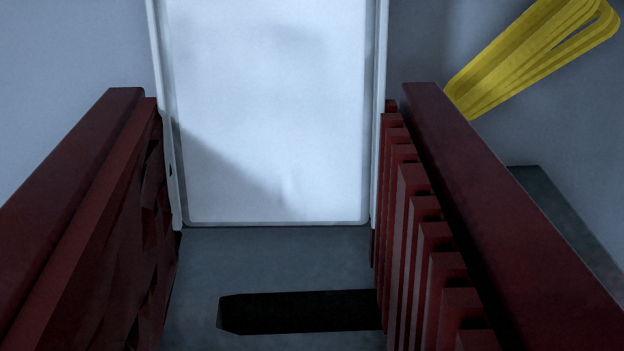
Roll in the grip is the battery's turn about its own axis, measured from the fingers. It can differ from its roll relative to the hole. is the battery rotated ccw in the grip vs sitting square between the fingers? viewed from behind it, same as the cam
no
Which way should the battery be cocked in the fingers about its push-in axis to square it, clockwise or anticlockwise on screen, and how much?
anticlockwise, 2°
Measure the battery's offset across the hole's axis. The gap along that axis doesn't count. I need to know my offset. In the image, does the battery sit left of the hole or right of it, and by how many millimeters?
Left of it, 5.8 mm
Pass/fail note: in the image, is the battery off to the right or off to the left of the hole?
Off to the left
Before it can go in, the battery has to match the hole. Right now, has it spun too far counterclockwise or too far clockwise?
clockwise
